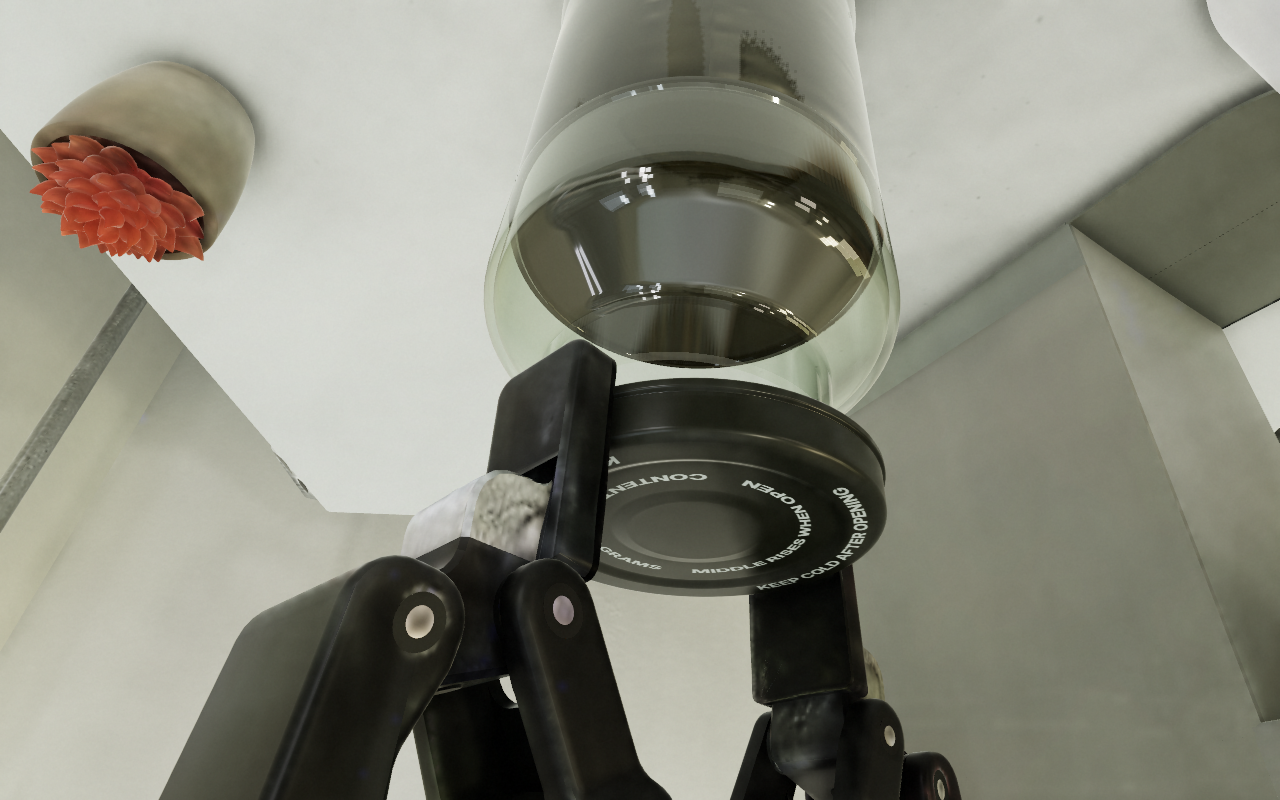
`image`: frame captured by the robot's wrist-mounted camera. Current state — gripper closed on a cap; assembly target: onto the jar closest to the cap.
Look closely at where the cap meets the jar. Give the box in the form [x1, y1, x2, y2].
[460, 110, 1150, 800]
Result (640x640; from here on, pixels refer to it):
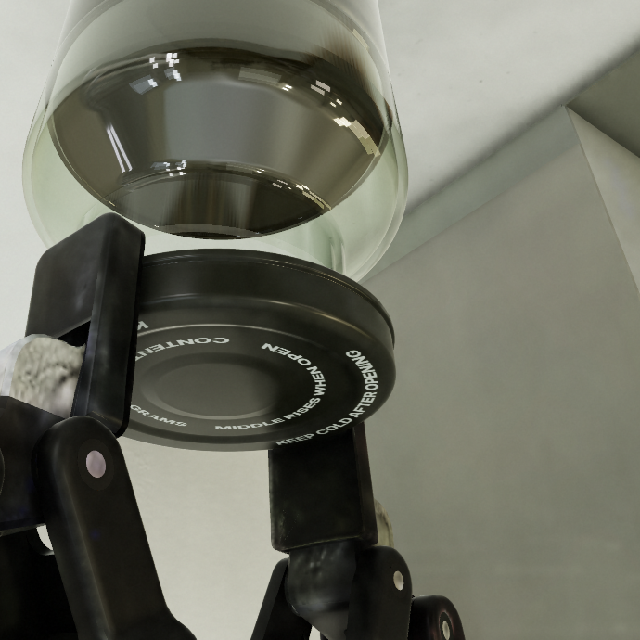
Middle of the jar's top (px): (203, 317)
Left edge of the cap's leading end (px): (50, 341)
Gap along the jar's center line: 9.1 mm
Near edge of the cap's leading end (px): (225, 246)
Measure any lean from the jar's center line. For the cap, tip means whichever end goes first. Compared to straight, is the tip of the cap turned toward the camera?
Yes
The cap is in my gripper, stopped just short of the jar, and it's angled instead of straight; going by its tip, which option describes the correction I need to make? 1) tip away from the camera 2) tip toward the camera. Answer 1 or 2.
1
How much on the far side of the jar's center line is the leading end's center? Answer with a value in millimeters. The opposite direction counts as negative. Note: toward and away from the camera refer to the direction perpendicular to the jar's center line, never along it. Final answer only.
-3.6
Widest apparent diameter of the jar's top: 288 px
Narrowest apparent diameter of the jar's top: 159 px
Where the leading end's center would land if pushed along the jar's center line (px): (219, 309)
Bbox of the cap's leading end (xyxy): [48, 246, 393, 413]
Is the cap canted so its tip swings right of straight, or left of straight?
Left
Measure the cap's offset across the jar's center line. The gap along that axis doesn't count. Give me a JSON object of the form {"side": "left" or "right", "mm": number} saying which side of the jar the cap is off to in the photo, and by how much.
{"side": "right", "mm": 3.4}
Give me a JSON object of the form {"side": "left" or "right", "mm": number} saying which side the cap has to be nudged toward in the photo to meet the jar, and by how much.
{"side": "left", "mm": 3.4}
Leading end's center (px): (217, 346)
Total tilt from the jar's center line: 3 degrees
